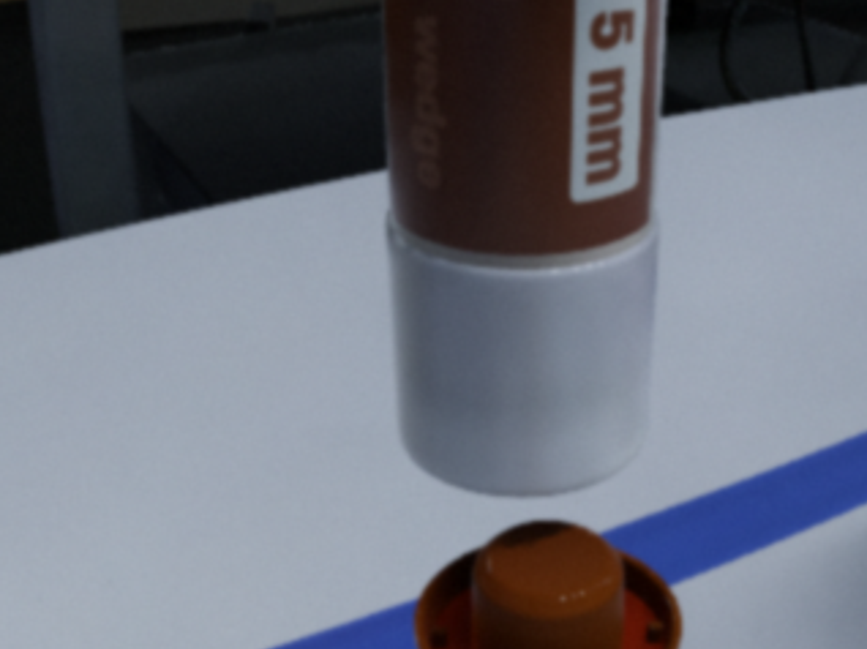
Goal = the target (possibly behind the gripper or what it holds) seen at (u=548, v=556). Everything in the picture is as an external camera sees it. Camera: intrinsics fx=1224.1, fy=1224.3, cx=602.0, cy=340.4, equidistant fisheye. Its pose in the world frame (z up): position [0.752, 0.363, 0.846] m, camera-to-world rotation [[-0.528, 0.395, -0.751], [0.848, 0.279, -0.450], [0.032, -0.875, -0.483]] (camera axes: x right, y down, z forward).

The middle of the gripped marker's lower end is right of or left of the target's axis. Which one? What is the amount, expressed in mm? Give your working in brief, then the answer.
Leading end at (522, 425), target at (548, 556)
Gap along the axis ≈ 4.4 mm
Pushed straight on, it lands at (522, 476)
Its miss has a component of 26.2 px left
Scale that way ≈ 14.16 px/mm
Offset = 26.2 / 14.16 = 1.9 mm
=> 1.9 mm left

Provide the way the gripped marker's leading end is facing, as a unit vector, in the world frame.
[0.00, 0.00, -1.00]

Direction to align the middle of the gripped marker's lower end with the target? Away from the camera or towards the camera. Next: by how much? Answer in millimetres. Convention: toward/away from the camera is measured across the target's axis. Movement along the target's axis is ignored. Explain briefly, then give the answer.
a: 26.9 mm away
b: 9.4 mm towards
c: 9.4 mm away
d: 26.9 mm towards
Leading end at (522, 425), target at (548, 556)
Gap along the axis ≈ 4.4 mm
Pushed straight on, it lands at (522, 476)
Its miss has a component of 80.1 px away from the camera
Scale that way ≈ 8.51 px/mm
Offset = 80.1 / 8.51 = 9.4 mm
=> b

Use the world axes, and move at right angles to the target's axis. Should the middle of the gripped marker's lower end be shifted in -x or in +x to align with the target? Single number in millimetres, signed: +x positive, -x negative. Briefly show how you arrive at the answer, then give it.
Move right ≈ 1.8 mm, along [-0.57, 0.82, 0.00]
Move away from the camera ≈ -9.4 mm, along [-0.82, -0.57, 0.00]
x: 1.8 × -0.57 + -9.4 × -0.82 = 6.7 mm
=> 6.7

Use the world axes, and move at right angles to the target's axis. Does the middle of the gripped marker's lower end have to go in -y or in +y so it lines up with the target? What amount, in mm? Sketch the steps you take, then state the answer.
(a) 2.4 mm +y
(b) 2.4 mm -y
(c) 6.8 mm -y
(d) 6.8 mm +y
Move right ≈ 1.8 mm, along [-0.57, 0.82, 0.00]
Move away from the camera ≈ -9.4 mm, along [-0.82, -0.57, 0.00]
y: 1.8 × 0.82 + -9.4 × -0.57 = 6.8 mm
=> d

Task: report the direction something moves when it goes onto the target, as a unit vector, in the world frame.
[0.00, 0.00, -1.00]

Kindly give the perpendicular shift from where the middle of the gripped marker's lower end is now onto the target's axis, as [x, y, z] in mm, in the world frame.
[6.7, 6.9, 0.0]

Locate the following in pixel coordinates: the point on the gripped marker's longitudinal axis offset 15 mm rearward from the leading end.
(522, 234)

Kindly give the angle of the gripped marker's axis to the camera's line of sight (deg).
57

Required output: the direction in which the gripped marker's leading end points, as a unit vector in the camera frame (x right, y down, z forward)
[-0.03, 0.87, 0.49]

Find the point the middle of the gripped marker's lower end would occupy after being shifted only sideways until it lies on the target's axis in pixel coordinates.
(548, 503)
